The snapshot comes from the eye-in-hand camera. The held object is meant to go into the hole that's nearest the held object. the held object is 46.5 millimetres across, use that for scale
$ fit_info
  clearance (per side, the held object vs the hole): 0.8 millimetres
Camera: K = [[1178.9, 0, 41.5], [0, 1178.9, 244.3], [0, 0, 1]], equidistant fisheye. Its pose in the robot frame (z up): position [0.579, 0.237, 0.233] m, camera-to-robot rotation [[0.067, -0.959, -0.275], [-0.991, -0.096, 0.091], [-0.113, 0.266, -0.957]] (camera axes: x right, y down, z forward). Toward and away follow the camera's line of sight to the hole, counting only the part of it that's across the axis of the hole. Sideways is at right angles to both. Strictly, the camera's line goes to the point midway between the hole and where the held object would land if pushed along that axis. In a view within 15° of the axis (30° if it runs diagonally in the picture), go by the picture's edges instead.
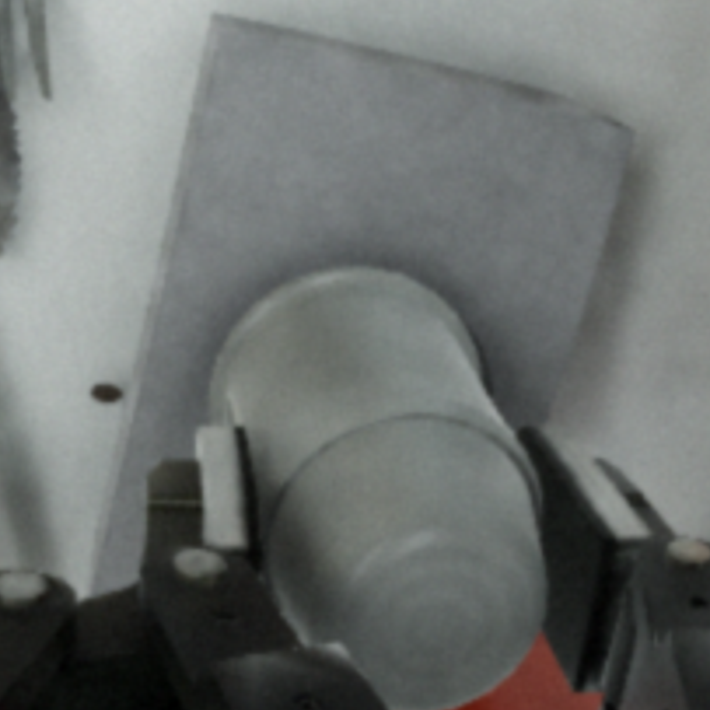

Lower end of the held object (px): (345, 397)
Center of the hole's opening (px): (357, 410)
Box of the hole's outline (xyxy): [218, 276, 491, 531]
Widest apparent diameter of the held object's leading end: 273 px
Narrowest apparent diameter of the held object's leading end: 248 px
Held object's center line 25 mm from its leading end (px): (370, 460)
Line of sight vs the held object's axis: 23.9°
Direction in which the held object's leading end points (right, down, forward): [0.09, -0.25, 0.96]
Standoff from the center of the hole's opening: 3 mm
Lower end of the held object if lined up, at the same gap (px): (359, 417)
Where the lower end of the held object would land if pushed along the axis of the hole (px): (343, 390)
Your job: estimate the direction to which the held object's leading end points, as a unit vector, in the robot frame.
[-0.02, 0.02, -1.00]
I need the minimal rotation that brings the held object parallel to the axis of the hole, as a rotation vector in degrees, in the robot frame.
[-1, -1, 0]
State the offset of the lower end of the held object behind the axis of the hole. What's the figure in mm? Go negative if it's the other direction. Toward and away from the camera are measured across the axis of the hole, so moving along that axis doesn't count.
-4
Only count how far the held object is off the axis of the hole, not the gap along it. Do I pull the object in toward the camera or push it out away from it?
Push it out away from the camera, 4 mm.
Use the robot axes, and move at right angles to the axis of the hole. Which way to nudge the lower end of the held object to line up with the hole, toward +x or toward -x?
-x
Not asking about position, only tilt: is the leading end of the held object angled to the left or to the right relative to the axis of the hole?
Left
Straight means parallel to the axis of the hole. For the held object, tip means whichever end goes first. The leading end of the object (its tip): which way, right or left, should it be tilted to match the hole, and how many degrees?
Right, 1.5°
